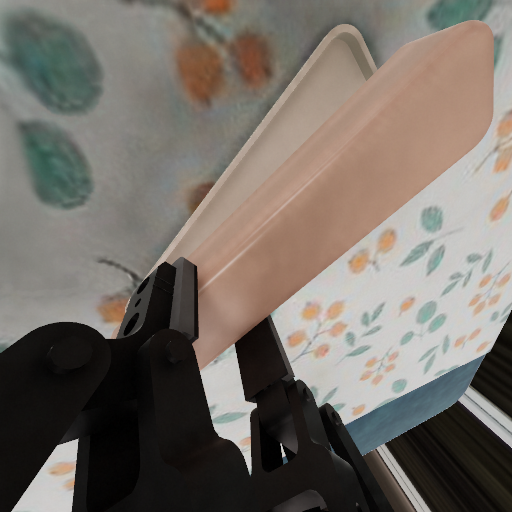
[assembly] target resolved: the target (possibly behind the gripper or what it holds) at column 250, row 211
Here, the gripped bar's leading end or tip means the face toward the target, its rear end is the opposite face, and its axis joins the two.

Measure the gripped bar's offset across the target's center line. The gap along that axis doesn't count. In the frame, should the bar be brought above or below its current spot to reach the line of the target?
Above
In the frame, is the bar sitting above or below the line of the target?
Below
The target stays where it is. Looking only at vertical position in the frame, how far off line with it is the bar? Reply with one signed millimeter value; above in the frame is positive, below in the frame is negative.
-9.8 mm
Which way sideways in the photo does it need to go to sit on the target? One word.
right
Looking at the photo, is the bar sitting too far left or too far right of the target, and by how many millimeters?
Too far left, 1.4 mm
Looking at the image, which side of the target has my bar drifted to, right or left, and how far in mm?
Left, 1.4 mm
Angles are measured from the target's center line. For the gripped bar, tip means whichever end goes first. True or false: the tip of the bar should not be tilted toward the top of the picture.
True
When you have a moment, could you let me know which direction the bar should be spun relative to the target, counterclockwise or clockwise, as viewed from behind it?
Counterclockwise
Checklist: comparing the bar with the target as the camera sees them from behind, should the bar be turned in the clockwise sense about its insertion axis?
No
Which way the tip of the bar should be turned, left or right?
It should be turned to the left.
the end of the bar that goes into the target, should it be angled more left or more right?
left
